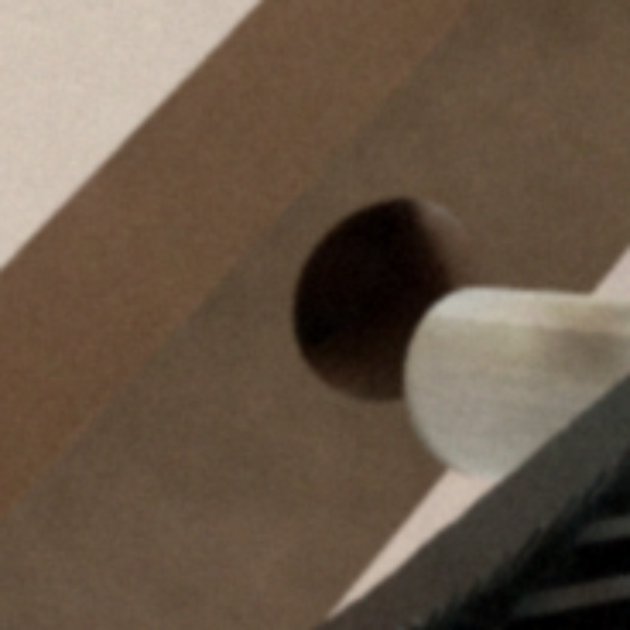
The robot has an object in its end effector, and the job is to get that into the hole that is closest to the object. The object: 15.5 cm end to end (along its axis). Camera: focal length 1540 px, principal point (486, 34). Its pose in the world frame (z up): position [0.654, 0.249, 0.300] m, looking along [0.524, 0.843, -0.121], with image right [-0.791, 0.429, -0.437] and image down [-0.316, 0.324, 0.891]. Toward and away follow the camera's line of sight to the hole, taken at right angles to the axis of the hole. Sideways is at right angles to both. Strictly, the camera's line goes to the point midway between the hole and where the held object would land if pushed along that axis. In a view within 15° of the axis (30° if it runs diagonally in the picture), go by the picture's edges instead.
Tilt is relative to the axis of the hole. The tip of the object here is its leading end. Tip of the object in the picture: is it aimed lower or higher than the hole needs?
lower
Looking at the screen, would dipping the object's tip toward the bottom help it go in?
No
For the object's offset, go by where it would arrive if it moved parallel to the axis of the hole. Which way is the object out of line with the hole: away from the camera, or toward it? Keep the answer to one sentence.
It is out of line toward the camera.
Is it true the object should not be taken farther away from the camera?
No
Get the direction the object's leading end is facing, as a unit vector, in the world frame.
[0.85, 0.46, 0.25]
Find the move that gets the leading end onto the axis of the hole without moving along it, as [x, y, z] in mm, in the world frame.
[-2.7, 6.0, -1.3]
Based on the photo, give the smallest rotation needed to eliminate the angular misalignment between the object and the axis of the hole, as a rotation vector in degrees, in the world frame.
[-6, 13, -4]
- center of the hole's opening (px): (390, 302)
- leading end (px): (478, 381)
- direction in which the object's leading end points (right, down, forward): [-0.59, 0.10, 0.80]
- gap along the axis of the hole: 26.8 mm
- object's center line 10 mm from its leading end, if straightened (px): (544, 422)
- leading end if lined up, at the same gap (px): (536, 390)
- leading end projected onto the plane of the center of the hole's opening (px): (336, 292)
